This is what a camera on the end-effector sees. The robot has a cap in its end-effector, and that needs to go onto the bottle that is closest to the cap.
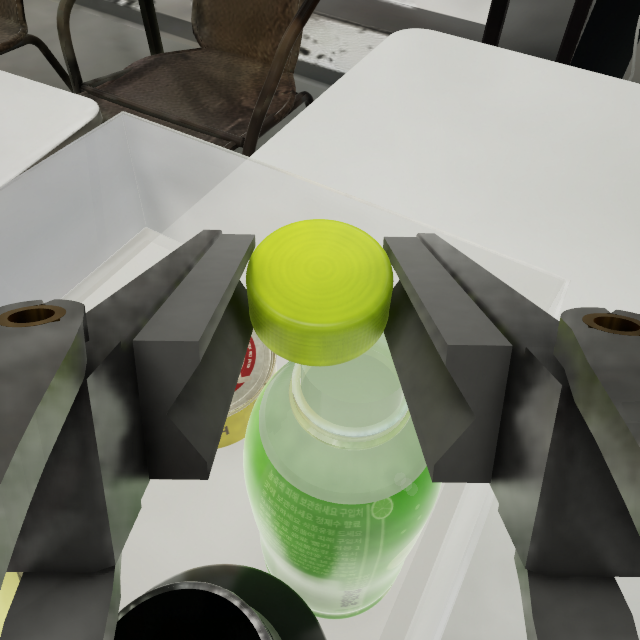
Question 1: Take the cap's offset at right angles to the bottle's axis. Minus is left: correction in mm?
9.0 mm

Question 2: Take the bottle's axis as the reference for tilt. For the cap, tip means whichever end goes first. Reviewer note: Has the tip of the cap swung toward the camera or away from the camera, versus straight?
The tip has swung 3.2° away from the camera.

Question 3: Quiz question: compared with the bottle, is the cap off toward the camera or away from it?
Away from it
